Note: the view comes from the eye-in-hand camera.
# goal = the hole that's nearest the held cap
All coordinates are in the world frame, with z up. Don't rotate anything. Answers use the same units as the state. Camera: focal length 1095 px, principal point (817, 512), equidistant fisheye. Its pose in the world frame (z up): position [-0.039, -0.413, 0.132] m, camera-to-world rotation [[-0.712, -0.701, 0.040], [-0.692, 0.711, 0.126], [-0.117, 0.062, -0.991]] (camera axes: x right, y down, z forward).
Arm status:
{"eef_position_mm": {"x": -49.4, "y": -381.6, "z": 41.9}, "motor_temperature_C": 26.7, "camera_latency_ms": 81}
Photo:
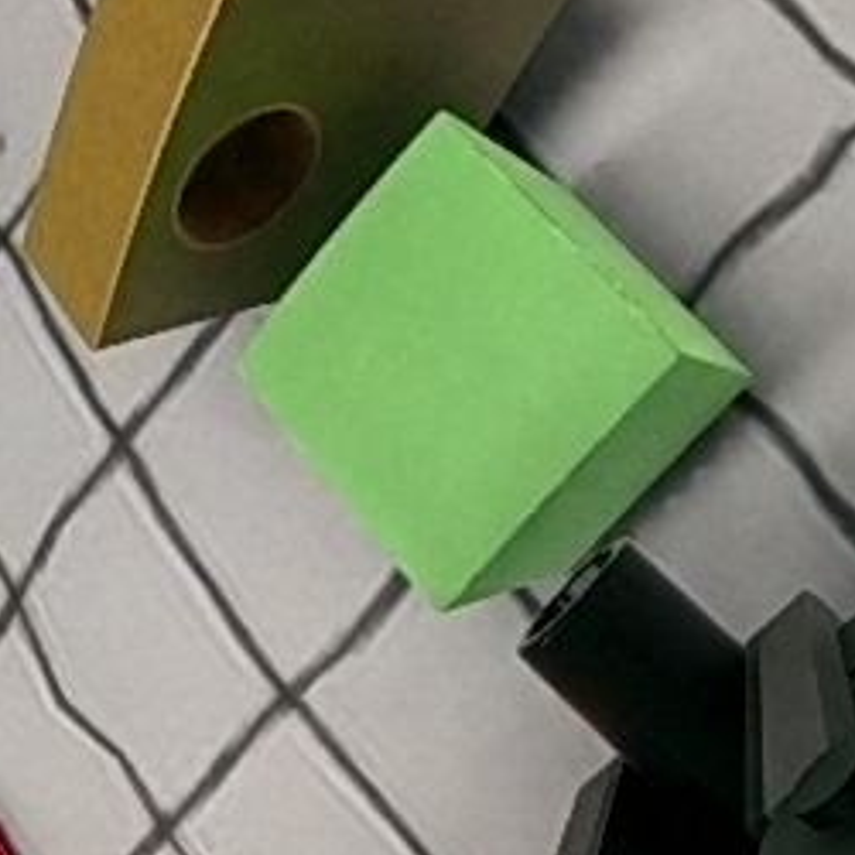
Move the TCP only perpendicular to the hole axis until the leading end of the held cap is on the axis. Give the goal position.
{"x": -49.4, "y": -383.9, "z": 36.4}
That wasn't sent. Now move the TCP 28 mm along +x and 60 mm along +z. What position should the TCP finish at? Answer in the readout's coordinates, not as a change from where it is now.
{"x": -21.4, "y": -381.6, "z": 101.9}
